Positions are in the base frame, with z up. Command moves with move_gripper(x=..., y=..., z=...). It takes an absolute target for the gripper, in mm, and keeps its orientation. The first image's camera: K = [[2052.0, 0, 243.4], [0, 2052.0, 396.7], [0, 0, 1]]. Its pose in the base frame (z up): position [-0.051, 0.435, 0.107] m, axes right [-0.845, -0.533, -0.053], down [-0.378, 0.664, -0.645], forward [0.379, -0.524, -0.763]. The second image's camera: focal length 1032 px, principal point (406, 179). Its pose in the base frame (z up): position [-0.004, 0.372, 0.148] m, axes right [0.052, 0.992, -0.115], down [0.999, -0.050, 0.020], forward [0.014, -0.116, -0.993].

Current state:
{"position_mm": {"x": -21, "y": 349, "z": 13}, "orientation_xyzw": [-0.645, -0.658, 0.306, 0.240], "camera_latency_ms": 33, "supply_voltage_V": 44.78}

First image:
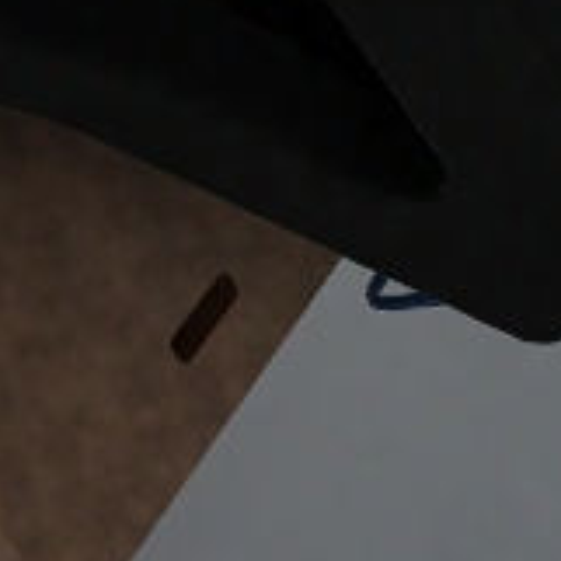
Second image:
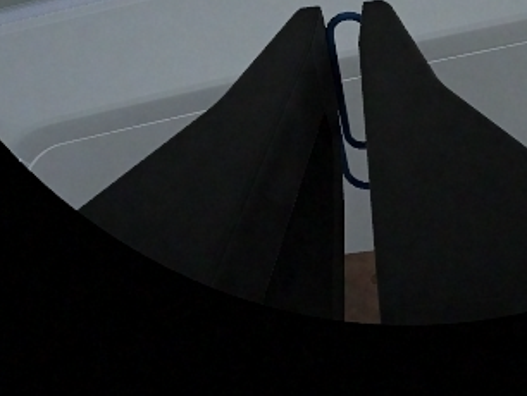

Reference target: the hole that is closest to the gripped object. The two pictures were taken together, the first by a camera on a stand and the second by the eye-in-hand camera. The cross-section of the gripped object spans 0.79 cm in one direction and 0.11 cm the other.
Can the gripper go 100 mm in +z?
move_gripper(x=-21, y=349, z=113)
